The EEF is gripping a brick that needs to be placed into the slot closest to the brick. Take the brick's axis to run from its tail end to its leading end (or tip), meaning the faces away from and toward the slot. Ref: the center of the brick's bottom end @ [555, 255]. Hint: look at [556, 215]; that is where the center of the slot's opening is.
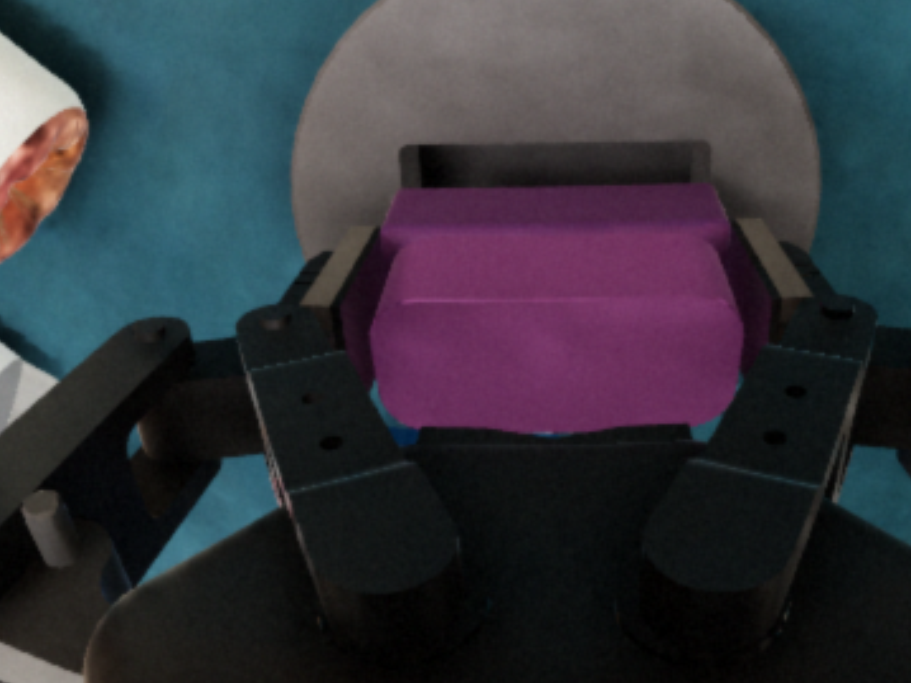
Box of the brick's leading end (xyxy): [393, 182, 715, 319]
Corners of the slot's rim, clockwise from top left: [397, 144], [712, 140], [703, 278], [410, 282]
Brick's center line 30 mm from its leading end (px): [556, 341]
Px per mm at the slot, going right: 4.7
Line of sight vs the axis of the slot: 25°
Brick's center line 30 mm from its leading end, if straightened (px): [556, 334]
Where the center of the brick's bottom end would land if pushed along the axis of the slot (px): [555, 239]
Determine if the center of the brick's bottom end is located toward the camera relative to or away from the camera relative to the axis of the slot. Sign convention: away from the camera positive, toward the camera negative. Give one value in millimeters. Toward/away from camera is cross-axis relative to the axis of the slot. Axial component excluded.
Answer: 5.9
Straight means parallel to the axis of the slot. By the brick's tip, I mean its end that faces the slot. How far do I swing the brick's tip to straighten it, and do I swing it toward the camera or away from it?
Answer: 3°, away from the camera
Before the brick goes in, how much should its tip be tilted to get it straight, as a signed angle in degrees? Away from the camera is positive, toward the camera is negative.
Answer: +3°
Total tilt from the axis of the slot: 3°
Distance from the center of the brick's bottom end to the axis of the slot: 5.9 mm
